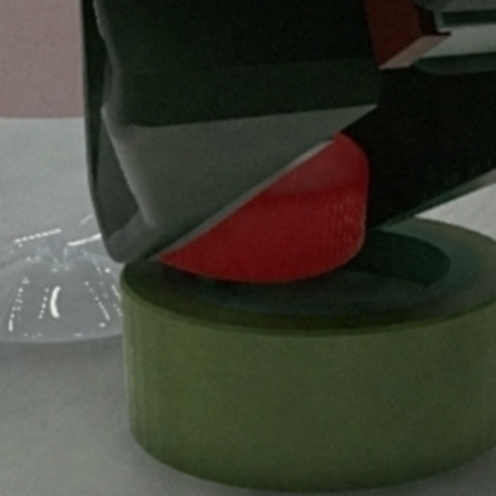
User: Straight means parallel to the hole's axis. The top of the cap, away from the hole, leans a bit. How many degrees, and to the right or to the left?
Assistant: 5° to the right

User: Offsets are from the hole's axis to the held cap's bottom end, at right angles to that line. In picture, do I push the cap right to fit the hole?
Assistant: Yes

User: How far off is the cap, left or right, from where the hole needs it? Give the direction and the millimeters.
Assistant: 10.0 mm left

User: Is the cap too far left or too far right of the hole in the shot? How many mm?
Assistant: Left, 10.0 mm

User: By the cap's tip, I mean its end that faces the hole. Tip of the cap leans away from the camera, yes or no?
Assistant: Yes

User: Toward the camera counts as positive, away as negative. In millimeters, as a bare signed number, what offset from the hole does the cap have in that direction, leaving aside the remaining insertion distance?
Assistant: -3.7

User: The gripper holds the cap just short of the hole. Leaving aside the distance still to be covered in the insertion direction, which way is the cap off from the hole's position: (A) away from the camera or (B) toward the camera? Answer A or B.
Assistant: A

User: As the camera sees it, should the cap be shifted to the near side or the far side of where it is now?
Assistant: the near side
